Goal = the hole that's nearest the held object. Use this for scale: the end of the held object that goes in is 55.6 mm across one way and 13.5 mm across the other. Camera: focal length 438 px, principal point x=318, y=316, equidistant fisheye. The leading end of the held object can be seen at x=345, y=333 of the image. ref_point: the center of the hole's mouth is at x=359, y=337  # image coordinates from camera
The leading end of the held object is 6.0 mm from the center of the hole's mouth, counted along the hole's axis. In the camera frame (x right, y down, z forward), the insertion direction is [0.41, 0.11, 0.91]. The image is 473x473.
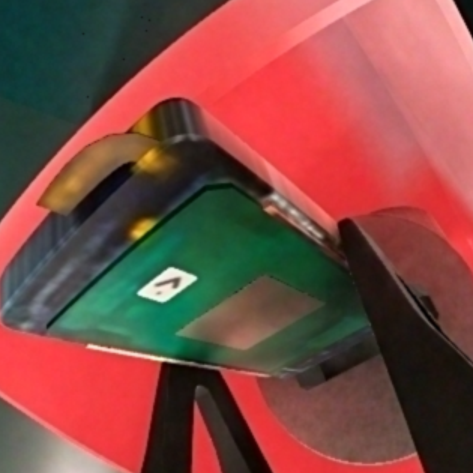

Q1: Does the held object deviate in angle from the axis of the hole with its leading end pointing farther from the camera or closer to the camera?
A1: Closer

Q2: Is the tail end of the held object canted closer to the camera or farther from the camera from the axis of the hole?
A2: Farther

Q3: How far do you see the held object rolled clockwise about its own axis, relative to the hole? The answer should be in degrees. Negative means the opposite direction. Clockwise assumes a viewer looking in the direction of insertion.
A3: 1

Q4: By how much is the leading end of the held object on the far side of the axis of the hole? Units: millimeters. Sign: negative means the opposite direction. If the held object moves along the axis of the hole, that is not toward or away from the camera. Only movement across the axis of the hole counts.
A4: 3

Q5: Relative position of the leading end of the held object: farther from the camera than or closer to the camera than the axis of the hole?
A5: Farther
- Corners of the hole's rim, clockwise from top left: x=285, y=352, x=419, y=277, x=442, y=320, x=302, y=393
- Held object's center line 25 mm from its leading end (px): x=312, y=320
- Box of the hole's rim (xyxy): [285, 277, 442, 393]
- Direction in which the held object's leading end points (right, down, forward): [0.45, 0.19, 0.87]
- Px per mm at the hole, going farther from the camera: 2.6
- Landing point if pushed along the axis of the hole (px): x=351, y=335
